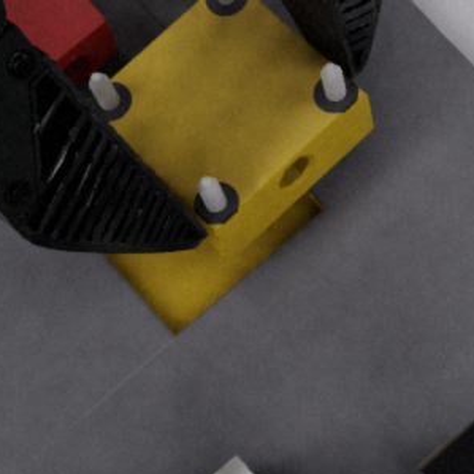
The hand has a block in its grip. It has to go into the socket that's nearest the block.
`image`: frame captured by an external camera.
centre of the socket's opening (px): (186, 198)
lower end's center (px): (237, 135)
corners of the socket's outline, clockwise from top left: (44, 190), (197, 65), (328, 207), (174, 338)
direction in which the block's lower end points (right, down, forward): [0.12, 0.30, 0.95]
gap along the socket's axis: 5 mm
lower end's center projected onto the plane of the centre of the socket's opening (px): (238, 143)
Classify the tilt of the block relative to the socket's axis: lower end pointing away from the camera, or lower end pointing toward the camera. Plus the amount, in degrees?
toward, 8 degrees
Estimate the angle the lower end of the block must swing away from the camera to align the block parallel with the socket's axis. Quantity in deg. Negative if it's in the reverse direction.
+8
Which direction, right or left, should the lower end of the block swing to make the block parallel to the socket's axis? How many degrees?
left, 4 degrees
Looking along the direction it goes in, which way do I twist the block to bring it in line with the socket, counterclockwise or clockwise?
Twist it 3° clockwise.
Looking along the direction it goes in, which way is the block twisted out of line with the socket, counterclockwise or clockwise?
It's twisted 3° counterclockwise out of line.
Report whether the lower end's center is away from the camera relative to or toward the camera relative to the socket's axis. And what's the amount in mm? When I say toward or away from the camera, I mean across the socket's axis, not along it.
away, 10 mm
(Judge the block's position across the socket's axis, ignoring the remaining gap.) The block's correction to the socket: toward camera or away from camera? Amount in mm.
Toward camera, 10 mm.
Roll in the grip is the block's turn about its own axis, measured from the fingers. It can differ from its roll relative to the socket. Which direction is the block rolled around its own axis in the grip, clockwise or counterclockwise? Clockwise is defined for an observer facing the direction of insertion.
clockwise
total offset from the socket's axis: 18 mm
